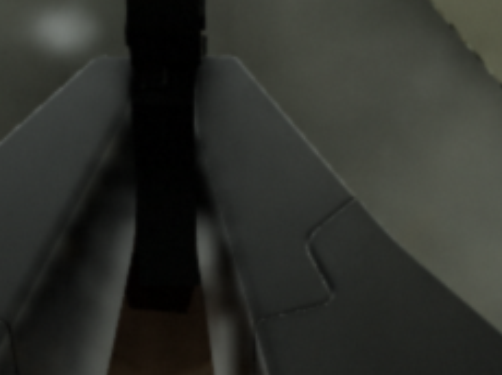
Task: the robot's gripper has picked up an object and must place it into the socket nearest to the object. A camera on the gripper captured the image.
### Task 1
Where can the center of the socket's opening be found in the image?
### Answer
(164, 283)
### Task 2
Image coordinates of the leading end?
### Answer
(173, 263)
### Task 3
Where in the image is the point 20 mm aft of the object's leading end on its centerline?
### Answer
(167, 138)
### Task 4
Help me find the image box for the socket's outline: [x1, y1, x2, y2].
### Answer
[124, 251, 202, 315]
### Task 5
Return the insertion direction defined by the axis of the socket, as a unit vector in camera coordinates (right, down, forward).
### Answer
[-0.21, 0.64, 0.74]
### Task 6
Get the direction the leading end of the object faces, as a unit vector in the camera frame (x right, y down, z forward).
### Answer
[-0.03, 0.70, 0.71]
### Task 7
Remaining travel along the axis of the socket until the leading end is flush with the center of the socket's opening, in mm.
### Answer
7 mm
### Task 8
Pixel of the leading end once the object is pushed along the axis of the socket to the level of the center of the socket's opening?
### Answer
(164, 295)
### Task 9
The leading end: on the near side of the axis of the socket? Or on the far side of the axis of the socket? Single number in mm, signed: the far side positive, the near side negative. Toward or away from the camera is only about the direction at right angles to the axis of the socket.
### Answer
-2
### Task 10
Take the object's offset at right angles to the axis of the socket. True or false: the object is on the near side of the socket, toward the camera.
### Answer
True
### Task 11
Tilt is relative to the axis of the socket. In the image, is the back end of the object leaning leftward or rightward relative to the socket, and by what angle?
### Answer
Leftward, 11°
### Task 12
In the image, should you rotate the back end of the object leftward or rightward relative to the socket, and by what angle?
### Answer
Rightward, 11°
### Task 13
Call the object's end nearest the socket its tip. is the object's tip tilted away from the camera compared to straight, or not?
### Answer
no
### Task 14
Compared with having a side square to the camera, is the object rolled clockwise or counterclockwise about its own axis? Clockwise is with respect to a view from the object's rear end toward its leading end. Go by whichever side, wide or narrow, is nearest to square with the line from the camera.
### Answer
Clockwise
